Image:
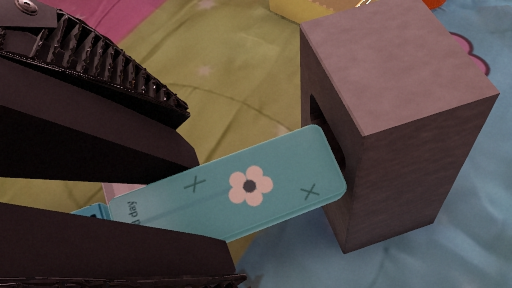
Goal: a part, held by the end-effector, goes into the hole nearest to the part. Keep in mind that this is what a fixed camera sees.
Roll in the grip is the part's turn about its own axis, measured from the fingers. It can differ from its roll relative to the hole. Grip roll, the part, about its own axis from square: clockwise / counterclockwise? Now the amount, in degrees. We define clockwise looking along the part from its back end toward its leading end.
clockwise, 15°
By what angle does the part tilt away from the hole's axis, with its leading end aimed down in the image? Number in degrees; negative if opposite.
-3
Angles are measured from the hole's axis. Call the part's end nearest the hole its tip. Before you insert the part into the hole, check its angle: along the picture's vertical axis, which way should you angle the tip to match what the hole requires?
Down
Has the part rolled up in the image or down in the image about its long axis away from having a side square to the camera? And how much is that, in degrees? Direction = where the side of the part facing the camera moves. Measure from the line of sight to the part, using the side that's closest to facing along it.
up, 11°
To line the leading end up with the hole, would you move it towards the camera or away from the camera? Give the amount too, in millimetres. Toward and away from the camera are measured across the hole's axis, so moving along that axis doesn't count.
away, 5.5 mm
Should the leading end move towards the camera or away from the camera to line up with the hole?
away
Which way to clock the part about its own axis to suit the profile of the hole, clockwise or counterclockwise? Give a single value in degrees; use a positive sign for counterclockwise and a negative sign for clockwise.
+19
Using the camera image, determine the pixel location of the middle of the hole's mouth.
(326, 138)
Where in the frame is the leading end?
(332, 159)
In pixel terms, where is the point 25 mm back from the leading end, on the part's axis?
(253, 189)
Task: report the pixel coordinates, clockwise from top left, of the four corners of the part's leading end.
(320, 120), (351, 189), (344, 196), (315, 132)
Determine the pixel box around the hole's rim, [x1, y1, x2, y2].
[309, 88, 346, 188]
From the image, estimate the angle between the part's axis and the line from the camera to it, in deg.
76°
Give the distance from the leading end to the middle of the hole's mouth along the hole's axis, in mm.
1.7 mm
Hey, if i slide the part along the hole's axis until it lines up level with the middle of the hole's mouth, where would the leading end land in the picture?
(337, 157)
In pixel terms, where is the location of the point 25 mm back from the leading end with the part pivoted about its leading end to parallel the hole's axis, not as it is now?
(251, 185)
